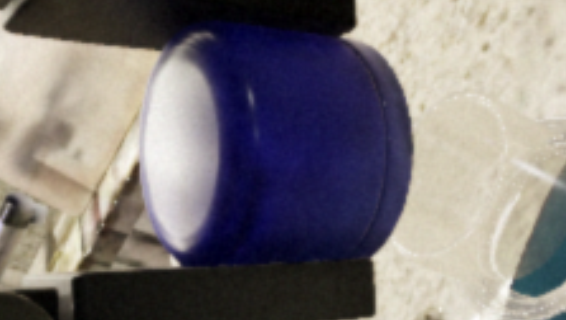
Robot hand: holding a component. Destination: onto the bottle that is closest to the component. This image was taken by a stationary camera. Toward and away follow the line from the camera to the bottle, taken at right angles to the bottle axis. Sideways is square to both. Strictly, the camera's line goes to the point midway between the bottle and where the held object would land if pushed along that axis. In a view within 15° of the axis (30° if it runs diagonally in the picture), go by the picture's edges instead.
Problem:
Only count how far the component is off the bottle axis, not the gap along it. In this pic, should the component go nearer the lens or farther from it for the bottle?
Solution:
Nearer

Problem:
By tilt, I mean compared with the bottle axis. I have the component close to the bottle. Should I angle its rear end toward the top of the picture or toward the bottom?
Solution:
Top

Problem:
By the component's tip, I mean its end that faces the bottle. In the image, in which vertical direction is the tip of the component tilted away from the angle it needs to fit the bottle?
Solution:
Up

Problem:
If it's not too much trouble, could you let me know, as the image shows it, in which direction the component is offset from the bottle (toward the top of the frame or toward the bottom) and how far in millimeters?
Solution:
Toward the bottom of the frame, 3.3 mm

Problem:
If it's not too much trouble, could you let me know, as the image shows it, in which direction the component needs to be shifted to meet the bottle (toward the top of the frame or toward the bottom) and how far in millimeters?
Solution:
Toward the top of the frame, 3.3 mm

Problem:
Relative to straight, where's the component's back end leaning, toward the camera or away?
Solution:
It's leaning toward the camera.

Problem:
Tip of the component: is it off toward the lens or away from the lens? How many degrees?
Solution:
Away from the lens, 8°

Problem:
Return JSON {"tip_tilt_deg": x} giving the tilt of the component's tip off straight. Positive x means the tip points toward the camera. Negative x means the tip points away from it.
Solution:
{"tip_tilt_deg": -8}
